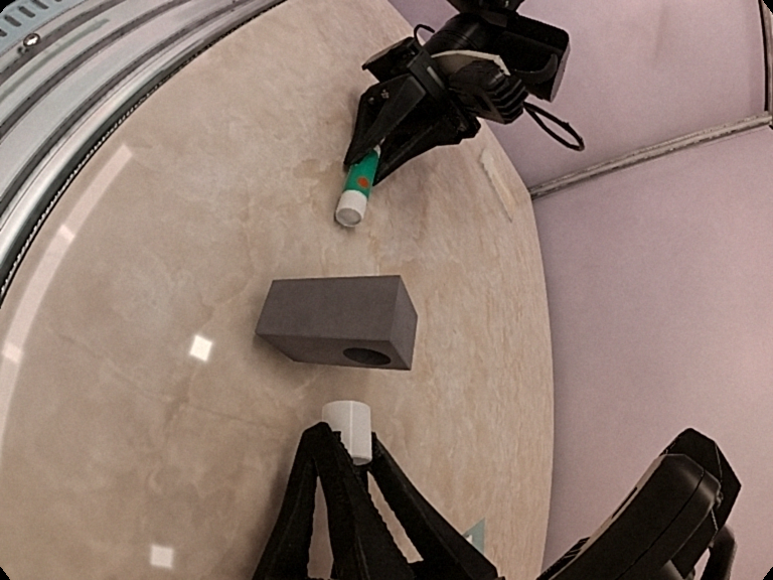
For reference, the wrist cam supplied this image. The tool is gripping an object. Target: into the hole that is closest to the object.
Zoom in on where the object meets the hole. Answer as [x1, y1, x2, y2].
[280, 320, 460, 500]
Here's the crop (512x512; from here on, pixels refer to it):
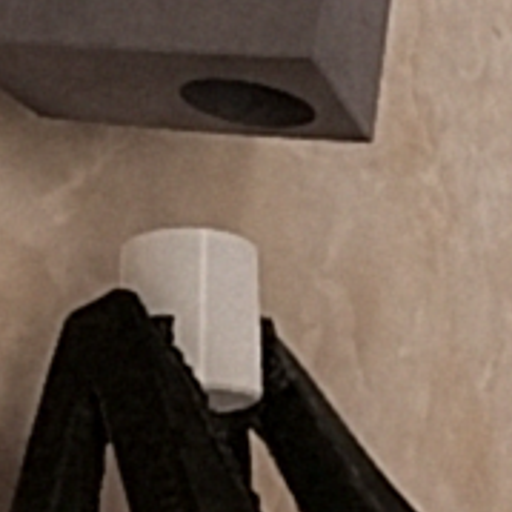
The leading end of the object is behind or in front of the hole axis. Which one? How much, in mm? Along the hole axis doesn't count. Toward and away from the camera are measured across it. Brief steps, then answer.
Leading end at (189, 253), hole at (247, 104)
Gap along the axis ≈ 23.5 mm
Pushed straight in, it lands at (219, 103)
Its miss has a component of 3.6 px away from the viewer
Scale that way ≈ 2.03 px/mm
Offset = 3.6 / 2.03 = 1.8 mm
=> Behind, 1.8 mm
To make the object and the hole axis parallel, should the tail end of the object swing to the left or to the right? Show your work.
Leading end at (189, 253)
10 mm back along its center line: (189, 319)
If it were straight, that would be at (176, 320)
The difference has a component of 13.0 px to the right
At about 7.17 px/mm, that's 13.0 / 7.17 = 1.8 mm
Its tail end leans asin(1.8 / 10) = 10° that way, so its leading end points to the left
=> Left
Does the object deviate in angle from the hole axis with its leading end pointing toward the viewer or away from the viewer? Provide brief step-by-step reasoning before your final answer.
If it were straight, the object would be seen about 82° from end-on
It's seen about 69° from end-on
Its tail end leans 82 - 69 = 13° toward the viewer, so its leading end points away from the viewer
=> Away
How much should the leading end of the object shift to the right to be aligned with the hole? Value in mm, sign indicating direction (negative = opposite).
4.2
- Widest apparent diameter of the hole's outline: 139 px
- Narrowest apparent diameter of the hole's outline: 43 px
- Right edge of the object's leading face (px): (256, 255)
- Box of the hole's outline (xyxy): [178, 78, 316, 128]
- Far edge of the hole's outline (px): (242, 124)
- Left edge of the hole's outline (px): (178, 91)
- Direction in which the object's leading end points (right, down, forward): [-0.06, -0.75, 0.66]
